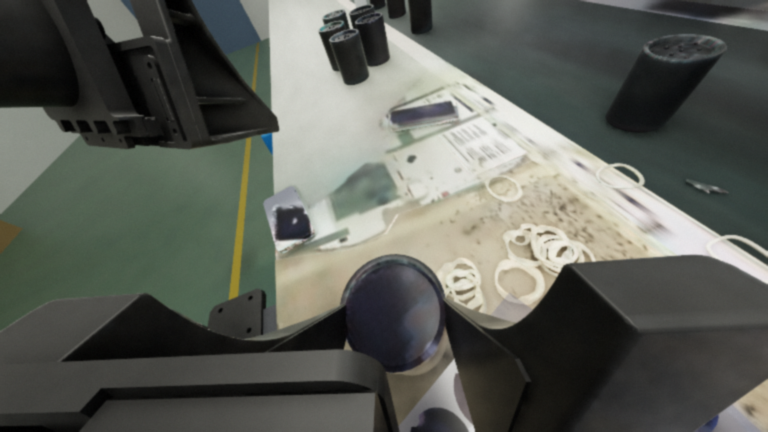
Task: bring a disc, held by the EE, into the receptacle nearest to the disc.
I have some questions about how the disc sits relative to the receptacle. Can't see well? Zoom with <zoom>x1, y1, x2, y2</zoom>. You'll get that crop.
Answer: <zoom>230, 142, 520, 432</zoom>
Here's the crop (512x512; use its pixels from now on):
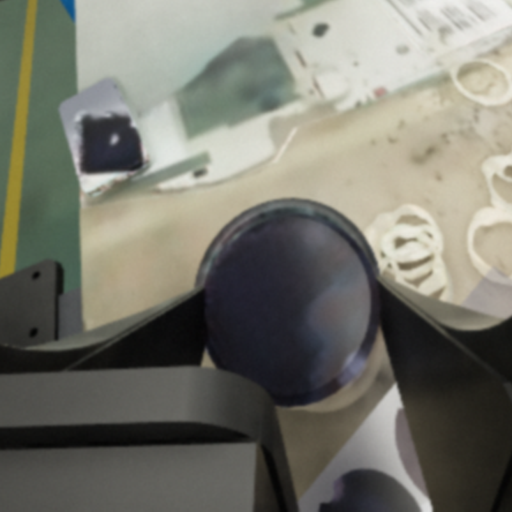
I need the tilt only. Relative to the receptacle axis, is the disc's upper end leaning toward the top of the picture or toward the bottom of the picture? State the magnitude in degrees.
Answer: 1° down
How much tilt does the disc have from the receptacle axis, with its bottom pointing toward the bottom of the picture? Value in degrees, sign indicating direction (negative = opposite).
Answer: -1
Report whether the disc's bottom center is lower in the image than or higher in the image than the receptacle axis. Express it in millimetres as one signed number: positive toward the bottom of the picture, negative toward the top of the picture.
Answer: +10
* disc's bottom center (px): (292, 306)
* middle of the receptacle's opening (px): (283, 283)
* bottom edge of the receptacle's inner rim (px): (284, 380)
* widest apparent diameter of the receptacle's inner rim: 173 px
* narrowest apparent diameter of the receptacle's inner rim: 161 px
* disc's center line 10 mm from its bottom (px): (286, 298)
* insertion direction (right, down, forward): [0.22, 0.59, 0.78]
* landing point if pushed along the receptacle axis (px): (296, 312)
